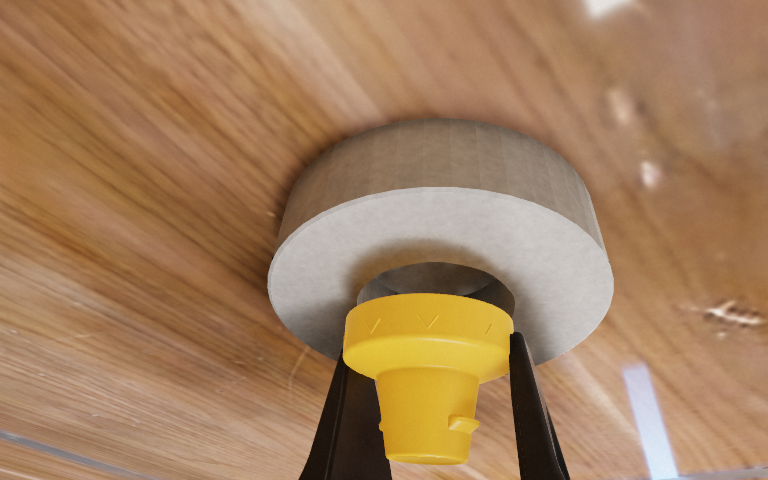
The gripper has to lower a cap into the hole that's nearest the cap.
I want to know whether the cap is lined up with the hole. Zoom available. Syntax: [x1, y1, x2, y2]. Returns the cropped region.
[190, 20, 650, 480]
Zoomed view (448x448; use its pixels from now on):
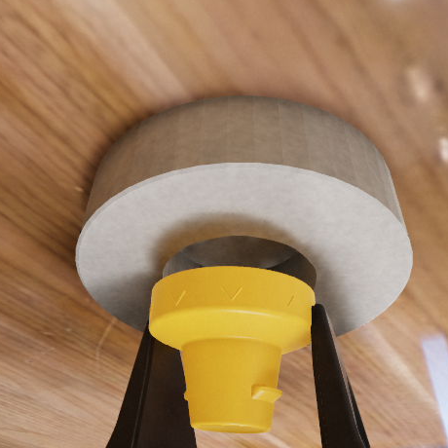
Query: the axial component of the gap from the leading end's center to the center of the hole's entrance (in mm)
11.4
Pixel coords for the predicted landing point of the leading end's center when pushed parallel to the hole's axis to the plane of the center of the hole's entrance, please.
(232, 260)
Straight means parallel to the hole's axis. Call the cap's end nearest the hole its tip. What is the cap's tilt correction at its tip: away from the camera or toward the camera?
The tip needs 11.4° away from the camera.
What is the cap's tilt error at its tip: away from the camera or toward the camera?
The tip is off by 11.4° toward the camera.
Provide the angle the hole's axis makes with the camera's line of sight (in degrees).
57.4
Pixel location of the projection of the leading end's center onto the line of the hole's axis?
(238, 318)
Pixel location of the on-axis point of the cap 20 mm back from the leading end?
(231, 379)
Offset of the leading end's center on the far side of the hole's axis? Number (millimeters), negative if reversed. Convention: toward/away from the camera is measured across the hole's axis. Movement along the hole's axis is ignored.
-11.0
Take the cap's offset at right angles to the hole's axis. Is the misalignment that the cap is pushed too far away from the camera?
No
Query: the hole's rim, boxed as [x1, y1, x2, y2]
[162, 235, 315, 320]
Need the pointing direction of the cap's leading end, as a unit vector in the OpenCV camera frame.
[0.06, -0.87, 0.48]
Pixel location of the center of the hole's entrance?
(238, 282)
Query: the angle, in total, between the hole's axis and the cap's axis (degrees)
11.5
